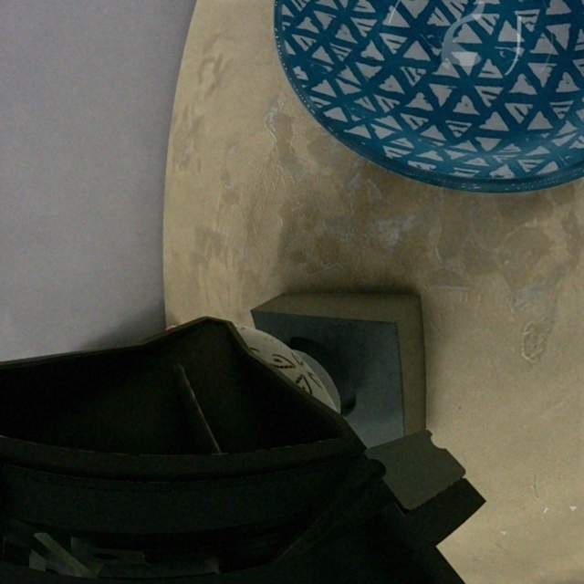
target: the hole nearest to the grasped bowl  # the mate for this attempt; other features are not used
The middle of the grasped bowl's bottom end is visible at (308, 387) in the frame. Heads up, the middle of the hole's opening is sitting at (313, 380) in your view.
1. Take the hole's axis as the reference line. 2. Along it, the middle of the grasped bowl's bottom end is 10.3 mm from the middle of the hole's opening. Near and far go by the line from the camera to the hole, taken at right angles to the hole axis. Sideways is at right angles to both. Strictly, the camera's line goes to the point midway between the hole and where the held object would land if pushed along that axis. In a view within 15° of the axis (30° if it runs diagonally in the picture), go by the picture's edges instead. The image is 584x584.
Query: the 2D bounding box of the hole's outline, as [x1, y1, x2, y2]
[277, 337, 355, 419]
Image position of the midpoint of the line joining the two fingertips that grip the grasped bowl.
(191, 331)
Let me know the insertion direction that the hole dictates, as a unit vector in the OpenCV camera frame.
[0.66, -0.35, 0.66]
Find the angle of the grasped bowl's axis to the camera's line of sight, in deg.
59
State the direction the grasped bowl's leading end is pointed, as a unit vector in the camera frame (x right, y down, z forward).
[0.73, -0.30, 0.61]
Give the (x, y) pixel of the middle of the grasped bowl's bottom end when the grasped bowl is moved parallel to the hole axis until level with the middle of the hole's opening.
(319, 377)
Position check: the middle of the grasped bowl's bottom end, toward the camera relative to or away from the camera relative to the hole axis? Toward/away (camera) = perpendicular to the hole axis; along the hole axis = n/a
Toward
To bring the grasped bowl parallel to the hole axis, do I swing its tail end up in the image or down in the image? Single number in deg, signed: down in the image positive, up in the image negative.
6
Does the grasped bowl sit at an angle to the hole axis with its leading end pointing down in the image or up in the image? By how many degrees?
6° down
